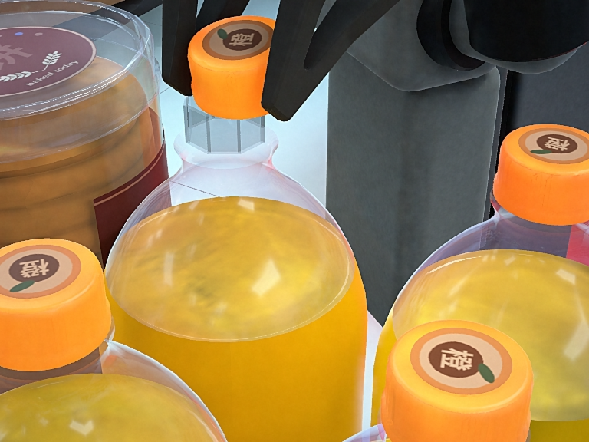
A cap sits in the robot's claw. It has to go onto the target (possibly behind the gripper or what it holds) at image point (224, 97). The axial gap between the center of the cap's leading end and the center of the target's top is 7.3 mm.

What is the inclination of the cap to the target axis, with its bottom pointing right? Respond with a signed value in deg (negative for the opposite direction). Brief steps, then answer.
Bottom at (246, 87)
10 mm back along its center line: (241, 58)
If it were straight, that would be at (245, 55)
The difference has a component of 3.8 px left
At about 3.47 px/mm, that's 3.8 / 3.47 = 1.1 mm
Its rear end leans asin(1.1 / 10) = 6° that way, so its bottom points right
So: 6
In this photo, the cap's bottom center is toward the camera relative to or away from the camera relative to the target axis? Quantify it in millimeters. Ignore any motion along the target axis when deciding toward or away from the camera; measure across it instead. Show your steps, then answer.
Bottom at (246, 87), target at (224, 97)
Gap along the axis ≈ 7.3 mm
Pushed straight on, it lands at (246, 109)
Its miss has a component of 12.2 px toward the camera
Scale that way ≈ 1.5 px/mm
Offset = 12.2 / 1.5 = 8.1 mm
So: Toward, 8.1 mm
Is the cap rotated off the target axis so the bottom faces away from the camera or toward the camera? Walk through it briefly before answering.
Bottom at (246, 87)
10 mm back along its center line: (241, 58)
If it were straight, that would be at (245, 55)
The difference has a component of 2.1 px toward the camera
At about 1.44 px/mm, that's 2.1 / 1.44 = 1.5 mm
Its rear end leans asin(1.5 / 10) = 9° that way, so its bottom points away from the camera
So: Away
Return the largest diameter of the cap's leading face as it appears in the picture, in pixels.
107 px
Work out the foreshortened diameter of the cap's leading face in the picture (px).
60 px
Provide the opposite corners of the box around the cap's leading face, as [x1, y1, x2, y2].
[193, 57, 299, 119]
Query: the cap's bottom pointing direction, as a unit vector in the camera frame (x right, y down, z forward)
[0.10, 0.74, 0.67]
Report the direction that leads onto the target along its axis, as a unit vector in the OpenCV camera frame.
[0.00, 0.84, 0.55]
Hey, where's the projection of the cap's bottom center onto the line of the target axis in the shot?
(223, 76)
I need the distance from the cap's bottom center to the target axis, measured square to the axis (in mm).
10.5 mm
